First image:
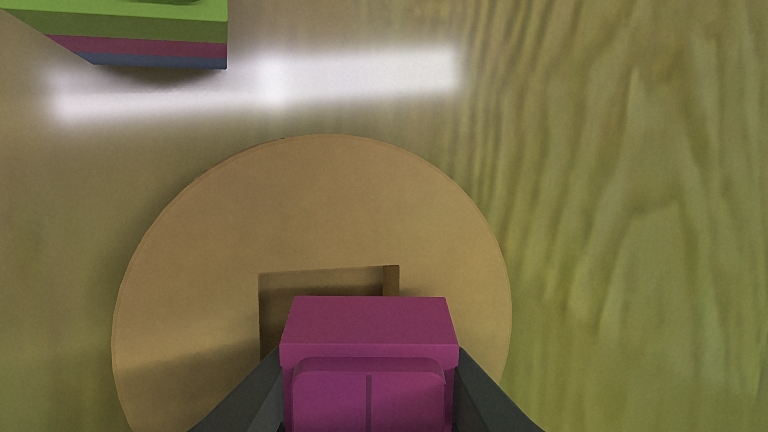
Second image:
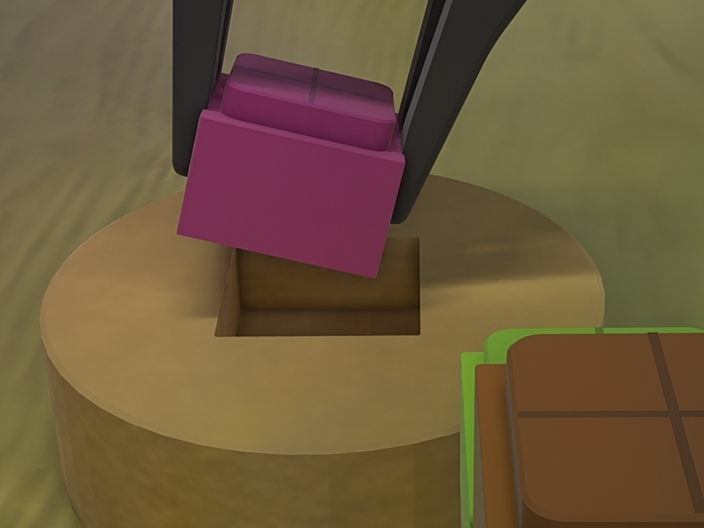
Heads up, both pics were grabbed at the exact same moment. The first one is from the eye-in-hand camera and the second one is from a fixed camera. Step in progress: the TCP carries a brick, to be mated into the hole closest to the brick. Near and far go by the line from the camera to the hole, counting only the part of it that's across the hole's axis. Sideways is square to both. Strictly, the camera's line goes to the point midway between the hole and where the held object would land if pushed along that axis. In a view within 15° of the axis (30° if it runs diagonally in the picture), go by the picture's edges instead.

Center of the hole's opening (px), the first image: [331, 337]
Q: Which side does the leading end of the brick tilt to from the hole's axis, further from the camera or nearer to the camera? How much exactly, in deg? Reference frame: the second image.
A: 9 degrees nearer
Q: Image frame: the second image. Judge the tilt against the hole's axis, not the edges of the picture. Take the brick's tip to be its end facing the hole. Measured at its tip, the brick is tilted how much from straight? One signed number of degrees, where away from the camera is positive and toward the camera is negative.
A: -9°
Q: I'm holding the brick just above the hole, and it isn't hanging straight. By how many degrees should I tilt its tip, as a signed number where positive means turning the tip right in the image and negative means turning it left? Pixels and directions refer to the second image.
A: 15°
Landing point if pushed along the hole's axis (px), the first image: [359, 347]
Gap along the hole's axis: 10 mm
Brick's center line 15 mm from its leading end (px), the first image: [368, 406]
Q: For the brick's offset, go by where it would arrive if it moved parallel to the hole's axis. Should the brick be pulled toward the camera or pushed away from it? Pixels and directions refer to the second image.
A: pulled
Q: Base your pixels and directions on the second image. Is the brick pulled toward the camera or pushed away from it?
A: pushed
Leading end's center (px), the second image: [281, 225]
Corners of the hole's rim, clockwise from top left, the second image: [235, 239], [419, 237], [420, 335], [213, 337]
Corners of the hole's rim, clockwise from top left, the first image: [257, 272], [399, 264], [398, 396], [261, 413]
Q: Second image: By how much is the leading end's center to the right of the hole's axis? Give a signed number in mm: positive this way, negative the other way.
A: -6
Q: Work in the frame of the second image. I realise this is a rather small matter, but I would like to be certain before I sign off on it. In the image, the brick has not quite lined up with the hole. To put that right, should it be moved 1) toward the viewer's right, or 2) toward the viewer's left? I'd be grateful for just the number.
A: 1
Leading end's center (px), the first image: [369, 362]
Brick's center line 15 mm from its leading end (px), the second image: [301, 139]
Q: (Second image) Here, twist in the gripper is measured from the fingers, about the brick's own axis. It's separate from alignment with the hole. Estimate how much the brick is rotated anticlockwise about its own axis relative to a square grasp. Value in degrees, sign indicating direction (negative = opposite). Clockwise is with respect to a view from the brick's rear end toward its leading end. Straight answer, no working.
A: 0
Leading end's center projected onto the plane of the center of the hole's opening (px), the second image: [284, 275]
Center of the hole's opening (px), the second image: [322, 284]
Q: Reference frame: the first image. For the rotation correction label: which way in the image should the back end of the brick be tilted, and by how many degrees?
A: Right, 18°
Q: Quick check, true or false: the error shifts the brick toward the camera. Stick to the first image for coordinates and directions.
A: False
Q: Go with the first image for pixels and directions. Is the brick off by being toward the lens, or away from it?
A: Away from the lens, 6 mm.
